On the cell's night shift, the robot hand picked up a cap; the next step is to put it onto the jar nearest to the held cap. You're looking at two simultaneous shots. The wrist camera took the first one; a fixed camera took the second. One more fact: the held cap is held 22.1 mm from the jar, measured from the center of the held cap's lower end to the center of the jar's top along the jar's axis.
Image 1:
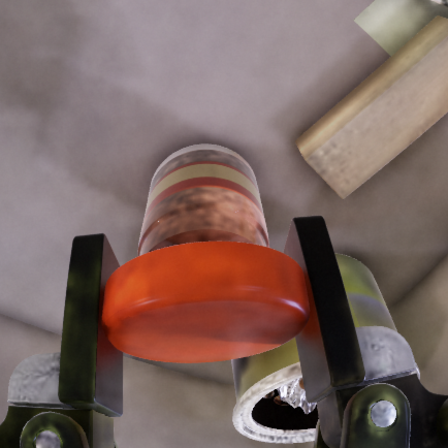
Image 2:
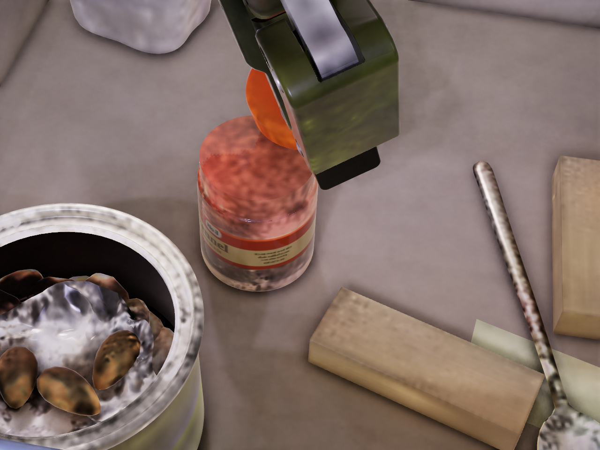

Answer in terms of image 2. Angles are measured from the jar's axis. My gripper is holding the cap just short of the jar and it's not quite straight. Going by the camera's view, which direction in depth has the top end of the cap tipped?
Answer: Toward the camera
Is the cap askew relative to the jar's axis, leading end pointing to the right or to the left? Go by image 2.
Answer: right
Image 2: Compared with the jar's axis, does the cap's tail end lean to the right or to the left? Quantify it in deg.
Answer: 15 deg left
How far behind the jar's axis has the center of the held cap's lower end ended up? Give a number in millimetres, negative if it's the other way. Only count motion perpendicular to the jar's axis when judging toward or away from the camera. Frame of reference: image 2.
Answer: 6.7
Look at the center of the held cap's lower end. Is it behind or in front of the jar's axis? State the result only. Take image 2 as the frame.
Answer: behind
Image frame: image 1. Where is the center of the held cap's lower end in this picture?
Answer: (204, 293)
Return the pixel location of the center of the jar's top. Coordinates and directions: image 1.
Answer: (203, 281)
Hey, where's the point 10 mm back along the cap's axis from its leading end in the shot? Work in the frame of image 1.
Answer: (207, 337)
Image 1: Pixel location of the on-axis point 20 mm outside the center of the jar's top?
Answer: (206, 337)
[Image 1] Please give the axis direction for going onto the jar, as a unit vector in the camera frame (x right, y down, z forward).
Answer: [-0.01, -0.60, 0.80]
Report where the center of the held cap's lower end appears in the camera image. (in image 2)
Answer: (316, 97)
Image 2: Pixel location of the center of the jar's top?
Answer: (258, 155)
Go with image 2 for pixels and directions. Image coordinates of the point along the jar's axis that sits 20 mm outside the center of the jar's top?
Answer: (258, 114)
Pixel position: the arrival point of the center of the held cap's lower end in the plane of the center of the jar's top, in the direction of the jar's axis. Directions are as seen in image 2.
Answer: (313, 143)
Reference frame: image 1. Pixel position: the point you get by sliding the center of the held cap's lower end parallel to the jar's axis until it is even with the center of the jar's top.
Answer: (201, 229)
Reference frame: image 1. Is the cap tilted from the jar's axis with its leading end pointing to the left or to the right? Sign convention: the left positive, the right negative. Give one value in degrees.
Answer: 1
